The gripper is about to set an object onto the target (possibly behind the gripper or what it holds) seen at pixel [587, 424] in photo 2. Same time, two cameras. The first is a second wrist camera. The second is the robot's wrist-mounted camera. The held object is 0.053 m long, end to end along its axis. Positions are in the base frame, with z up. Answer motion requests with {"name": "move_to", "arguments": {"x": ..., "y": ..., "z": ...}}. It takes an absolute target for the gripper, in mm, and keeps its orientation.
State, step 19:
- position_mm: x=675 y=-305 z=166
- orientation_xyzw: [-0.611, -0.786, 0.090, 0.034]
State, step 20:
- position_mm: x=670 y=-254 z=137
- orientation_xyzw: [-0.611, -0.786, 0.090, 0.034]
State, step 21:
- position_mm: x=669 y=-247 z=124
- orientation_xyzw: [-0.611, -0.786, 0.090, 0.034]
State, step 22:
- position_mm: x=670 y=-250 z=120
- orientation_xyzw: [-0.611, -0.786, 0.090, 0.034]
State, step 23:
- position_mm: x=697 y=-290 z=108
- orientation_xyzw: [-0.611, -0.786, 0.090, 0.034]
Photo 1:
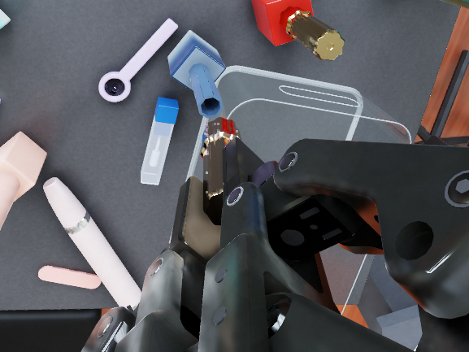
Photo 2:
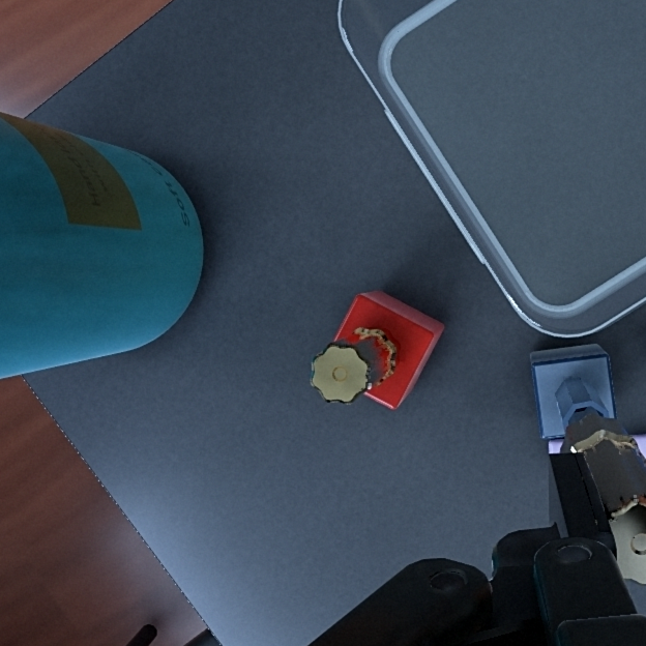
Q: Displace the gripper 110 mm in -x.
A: {"name": "move_to", "arguments": {"x": 587, "y": -290, "z": 108}}
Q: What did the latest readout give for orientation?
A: [-0.611, -0.786, 0.090, 0.034]
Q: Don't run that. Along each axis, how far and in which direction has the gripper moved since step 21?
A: x=28 y=-43 z=-16
